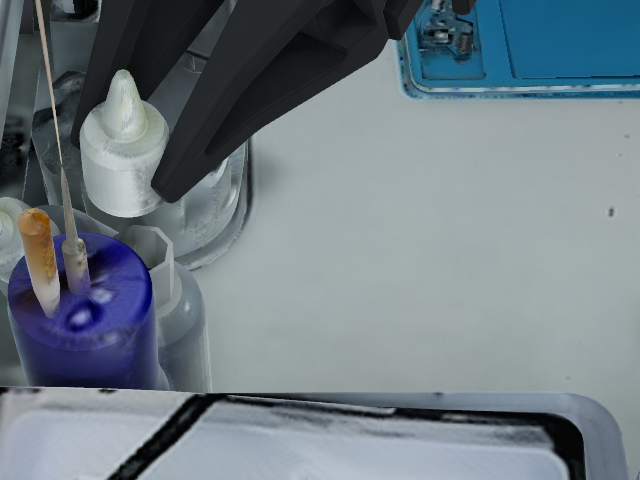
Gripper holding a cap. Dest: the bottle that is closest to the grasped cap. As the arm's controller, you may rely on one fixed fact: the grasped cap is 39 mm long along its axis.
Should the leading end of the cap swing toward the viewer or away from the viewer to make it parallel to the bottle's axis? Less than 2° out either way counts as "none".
none
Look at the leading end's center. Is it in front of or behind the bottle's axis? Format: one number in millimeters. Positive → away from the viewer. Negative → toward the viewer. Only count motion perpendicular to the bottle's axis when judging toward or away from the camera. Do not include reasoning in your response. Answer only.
-3
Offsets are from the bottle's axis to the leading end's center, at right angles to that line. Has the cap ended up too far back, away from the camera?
No
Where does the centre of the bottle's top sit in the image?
[141, 250]
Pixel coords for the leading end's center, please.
[128, 183]
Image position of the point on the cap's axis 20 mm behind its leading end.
[126, 131]
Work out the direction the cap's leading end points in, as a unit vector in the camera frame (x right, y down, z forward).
[-0.07, 0.61, 0.79]
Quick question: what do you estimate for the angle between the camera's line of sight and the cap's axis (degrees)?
40
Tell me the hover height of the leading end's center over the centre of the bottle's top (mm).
33
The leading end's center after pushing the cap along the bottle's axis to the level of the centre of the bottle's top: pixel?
[133, 258]
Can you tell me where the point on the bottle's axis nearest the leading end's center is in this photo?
[137, 174]
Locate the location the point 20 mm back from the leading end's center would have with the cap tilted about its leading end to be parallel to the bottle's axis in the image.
[125, 132]
